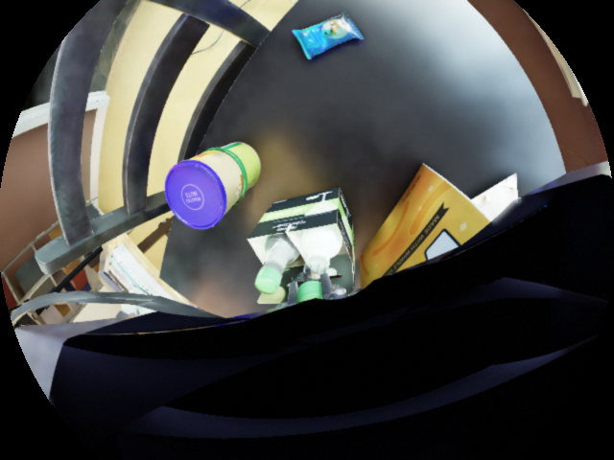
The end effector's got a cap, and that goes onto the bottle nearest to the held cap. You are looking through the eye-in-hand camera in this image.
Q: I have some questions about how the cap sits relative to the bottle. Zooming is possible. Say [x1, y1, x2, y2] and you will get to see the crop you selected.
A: [260, 230, 360, 330]
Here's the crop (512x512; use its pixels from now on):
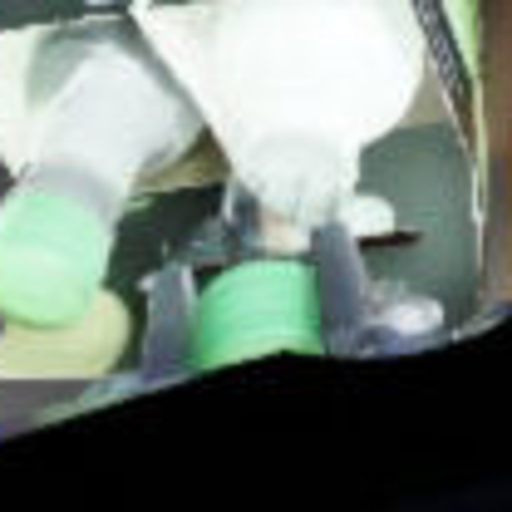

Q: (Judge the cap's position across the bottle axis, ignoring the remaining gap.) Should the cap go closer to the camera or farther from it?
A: Closer

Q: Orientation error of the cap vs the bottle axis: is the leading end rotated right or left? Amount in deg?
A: left, 12 degrees
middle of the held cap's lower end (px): [268, 306]
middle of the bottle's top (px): [277, 260]
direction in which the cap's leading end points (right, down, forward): [-0.05, -0.52, 0.86]
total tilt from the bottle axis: 12 degrees
